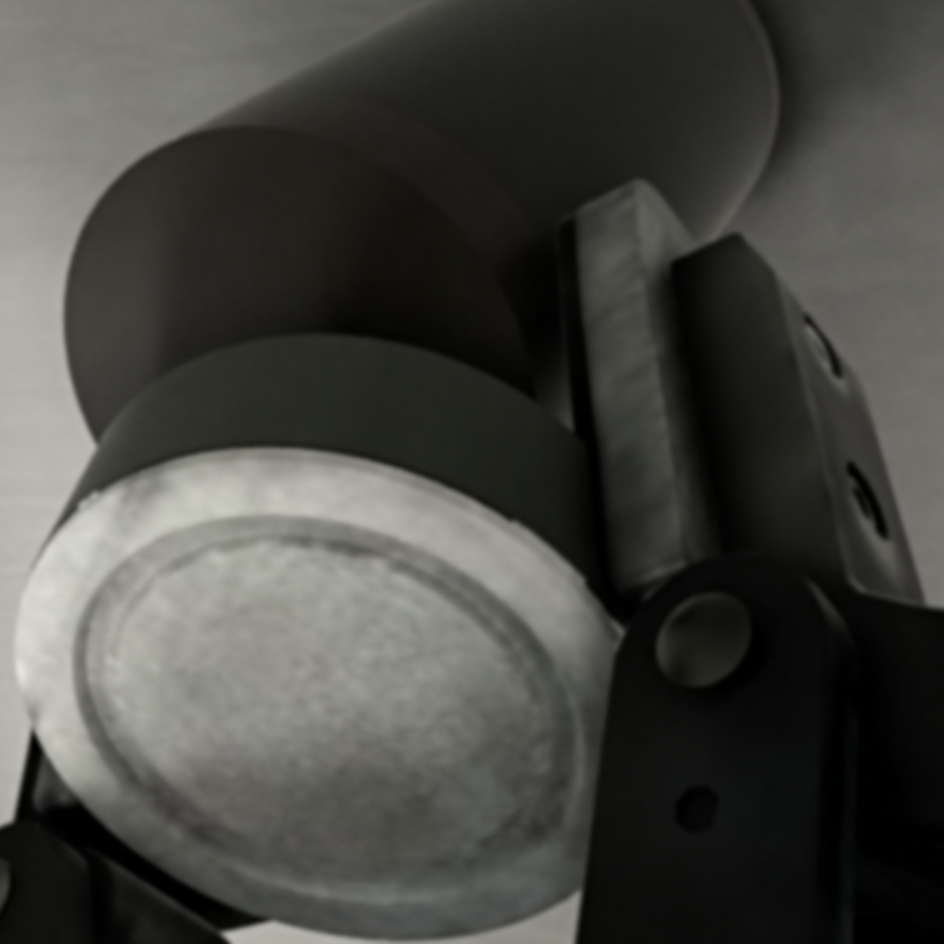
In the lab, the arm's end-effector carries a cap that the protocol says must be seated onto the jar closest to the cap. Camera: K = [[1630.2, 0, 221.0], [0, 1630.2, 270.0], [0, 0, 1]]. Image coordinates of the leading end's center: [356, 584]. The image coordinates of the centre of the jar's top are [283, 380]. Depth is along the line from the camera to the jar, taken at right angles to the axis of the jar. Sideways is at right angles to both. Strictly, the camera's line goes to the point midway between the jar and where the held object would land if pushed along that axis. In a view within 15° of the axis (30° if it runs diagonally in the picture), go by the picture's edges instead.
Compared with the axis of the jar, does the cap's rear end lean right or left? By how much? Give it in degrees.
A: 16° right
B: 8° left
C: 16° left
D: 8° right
A
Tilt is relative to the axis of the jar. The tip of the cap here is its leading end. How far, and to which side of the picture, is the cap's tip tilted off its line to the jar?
16° to the left
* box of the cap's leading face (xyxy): [77, 334, 660, 796]
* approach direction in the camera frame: [0.48, -0.34, 0.81]
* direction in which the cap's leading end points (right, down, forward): [0.25, -0.50, 0.83]
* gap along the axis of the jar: 13 mm
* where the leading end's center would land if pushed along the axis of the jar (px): [425, 501]
